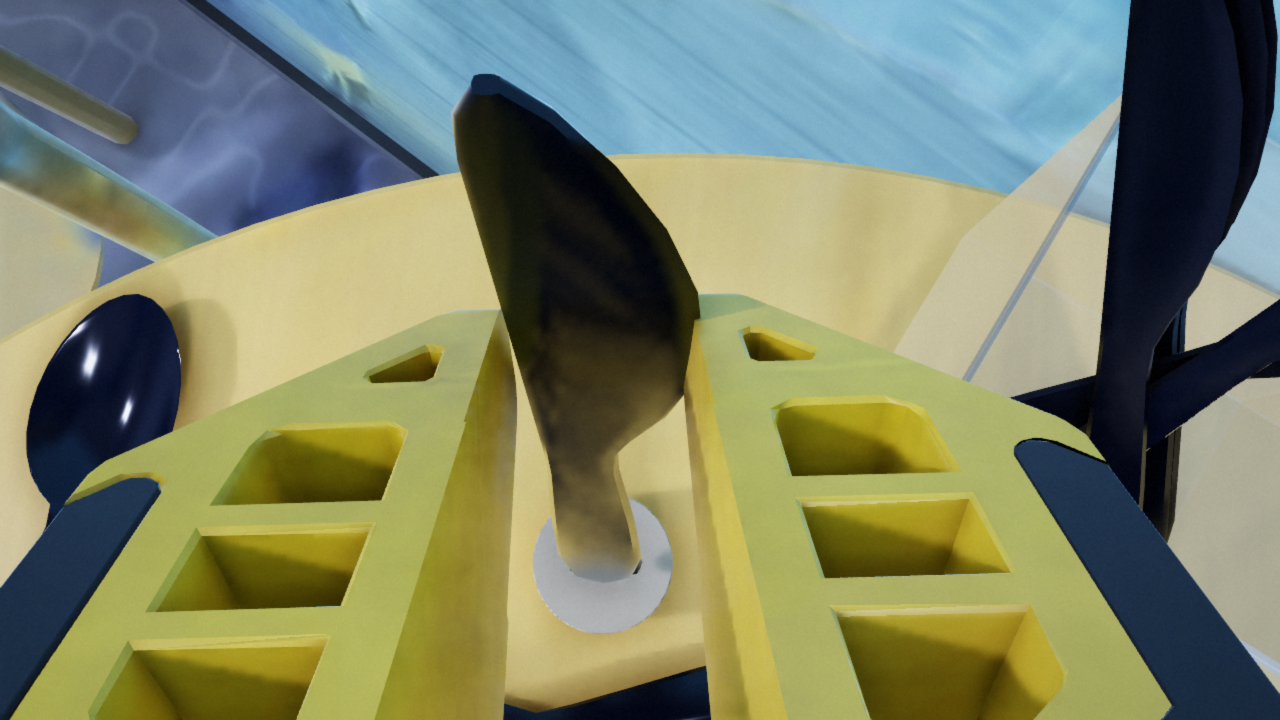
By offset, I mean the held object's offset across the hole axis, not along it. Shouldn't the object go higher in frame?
Yes

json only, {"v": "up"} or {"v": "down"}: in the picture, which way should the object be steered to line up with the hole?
{"v": "up"}

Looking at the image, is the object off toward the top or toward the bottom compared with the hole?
It's off toward the bottom of the image.

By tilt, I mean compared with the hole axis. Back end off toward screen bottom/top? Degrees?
Toward screen top, 11°
